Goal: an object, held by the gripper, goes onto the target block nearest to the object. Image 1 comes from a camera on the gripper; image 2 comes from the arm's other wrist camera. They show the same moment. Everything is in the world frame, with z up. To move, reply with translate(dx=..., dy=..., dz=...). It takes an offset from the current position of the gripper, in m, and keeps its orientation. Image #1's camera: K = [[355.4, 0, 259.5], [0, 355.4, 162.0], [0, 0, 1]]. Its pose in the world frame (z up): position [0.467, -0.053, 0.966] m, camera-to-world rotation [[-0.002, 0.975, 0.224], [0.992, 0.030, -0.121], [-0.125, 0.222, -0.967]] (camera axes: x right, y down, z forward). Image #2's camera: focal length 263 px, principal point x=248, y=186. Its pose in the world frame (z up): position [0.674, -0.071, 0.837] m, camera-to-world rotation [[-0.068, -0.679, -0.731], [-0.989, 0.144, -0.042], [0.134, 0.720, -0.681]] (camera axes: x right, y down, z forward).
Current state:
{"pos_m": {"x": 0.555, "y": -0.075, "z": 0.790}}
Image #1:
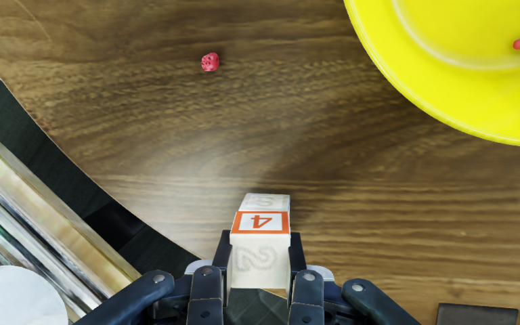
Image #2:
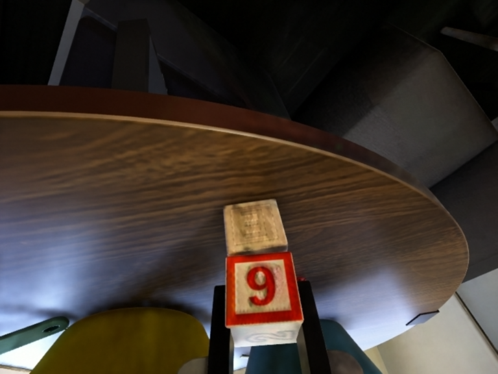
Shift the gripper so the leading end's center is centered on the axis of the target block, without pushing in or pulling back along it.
translate(dx=0.000, dy=0.000, dz=0.000)
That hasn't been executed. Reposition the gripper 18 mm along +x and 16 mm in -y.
translate(dx=0.018, dy=-0.016, dz=0.000)
